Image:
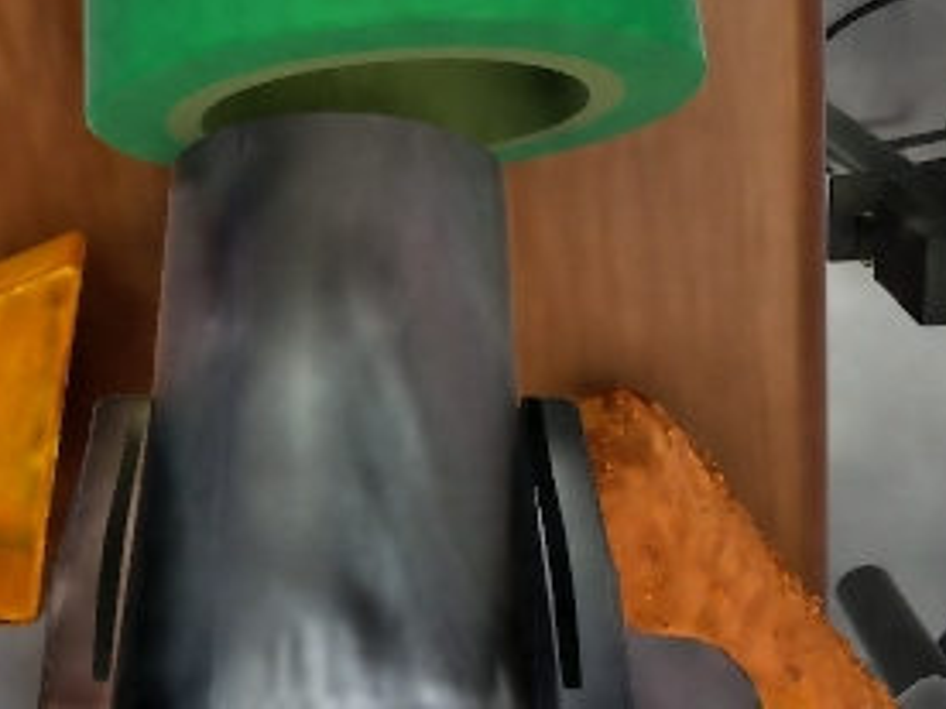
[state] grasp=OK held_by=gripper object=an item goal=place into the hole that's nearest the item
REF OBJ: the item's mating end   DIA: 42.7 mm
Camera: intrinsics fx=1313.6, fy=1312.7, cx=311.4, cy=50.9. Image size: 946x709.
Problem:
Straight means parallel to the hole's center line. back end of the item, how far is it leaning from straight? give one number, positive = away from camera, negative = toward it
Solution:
-11°
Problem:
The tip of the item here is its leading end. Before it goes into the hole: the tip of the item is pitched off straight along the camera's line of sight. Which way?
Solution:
Away from the lens
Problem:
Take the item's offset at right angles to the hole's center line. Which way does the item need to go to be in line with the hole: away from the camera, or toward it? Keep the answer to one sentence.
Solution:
It needs to go toward the camera.
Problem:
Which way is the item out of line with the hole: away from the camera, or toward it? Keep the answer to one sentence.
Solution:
It is out of line away from the camera.
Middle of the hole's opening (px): (394, 115)
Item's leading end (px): (338, 183)
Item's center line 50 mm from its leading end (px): (331, 605)
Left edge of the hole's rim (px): (201, 129)
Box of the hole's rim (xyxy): [200, 58, 589, 159]
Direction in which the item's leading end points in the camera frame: [0.03, -0.88, 0.47]
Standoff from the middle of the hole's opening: 5.6 mm
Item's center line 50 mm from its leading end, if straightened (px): (365, 604)
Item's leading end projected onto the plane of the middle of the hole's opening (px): (335, 140)
